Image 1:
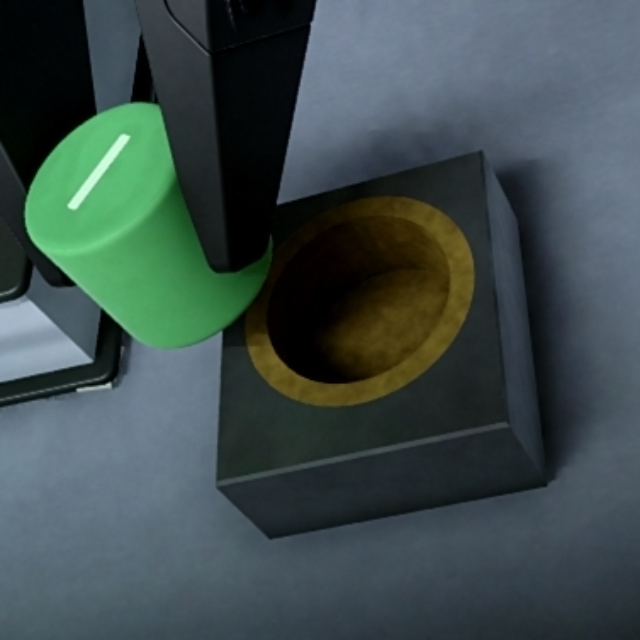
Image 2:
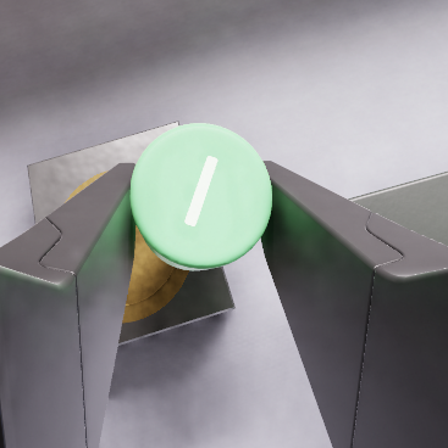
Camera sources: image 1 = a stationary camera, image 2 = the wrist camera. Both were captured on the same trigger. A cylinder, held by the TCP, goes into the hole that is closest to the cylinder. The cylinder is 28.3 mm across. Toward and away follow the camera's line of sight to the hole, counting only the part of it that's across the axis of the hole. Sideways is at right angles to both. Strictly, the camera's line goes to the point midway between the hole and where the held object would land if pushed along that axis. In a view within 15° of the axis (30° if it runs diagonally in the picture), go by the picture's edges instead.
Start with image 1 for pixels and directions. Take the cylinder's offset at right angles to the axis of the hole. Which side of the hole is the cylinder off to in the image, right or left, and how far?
Left, 18.5 mm
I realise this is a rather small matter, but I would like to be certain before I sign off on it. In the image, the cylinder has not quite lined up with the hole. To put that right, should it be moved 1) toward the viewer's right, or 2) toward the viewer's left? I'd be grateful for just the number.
1
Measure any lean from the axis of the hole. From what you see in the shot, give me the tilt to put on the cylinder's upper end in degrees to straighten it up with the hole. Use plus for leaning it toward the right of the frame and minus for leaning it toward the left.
3°
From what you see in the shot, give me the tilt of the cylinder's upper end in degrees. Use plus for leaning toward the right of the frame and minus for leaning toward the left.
-3°
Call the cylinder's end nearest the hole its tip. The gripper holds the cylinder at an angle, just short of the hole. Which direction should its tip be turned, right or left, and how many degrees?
Left, 3 degrees
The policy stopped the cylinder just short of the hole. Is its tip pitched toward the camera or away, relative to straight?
Its tip is pitched toward the camera.
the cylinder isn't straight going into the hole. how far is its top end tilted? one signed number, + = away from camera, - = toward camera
+5°
